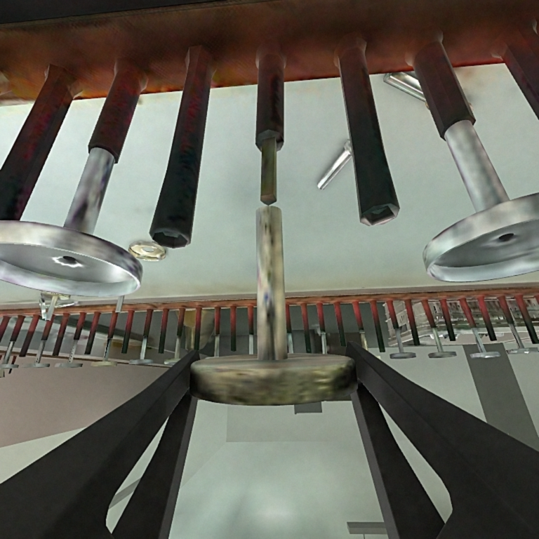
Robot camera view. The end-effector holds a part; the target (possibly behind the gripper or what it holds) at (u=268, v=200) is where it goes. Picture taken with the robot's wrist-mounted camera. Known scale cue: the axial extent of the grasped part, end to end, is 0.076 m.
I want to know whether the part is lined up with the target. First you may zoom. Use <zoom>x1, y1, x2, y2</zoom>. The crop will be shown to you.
<zoom>220, 170, 320, 270</zoom>
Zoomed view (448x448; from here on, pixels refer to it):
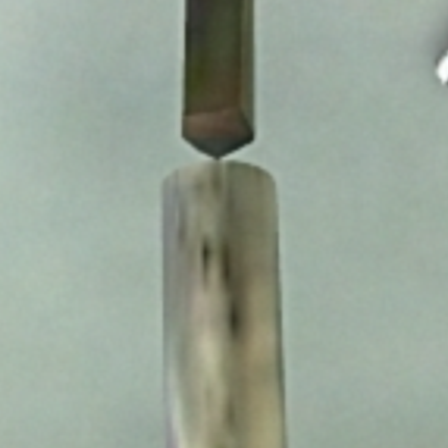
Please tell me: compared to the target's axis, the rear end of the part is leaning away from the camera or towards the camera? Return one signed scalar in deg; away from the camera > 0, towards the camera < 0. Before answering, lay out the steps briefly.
If it were straight, the part would be seen about 54° from end-on
It's seen about 63° from end-on
Its rear end leans 63 - 54 = 9° away from the camera, so its leading end points towards the camera
=> 9
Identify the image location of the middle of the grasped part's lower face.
(218, 188)
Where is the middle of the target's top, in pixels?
(218, 136)
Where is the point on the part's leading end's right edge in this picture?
(276, 187)
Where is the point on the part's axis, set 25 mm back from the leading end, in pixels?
(224, 412)
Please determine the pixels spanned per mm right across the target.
9.1
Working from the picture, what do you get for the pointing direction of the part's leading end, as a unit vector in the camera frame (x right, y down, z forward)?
[-0.03, -0.97, 0.25]
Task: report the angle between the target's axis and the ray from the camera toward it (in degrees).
51°
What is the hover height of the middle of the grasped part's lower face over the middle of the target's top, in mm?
7.4 mm
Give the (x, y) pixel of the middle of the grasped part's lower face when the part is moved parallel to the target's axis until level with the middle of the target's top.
(217, 133)
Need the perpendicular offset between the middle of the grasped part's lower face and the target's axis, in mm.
0.6 mm
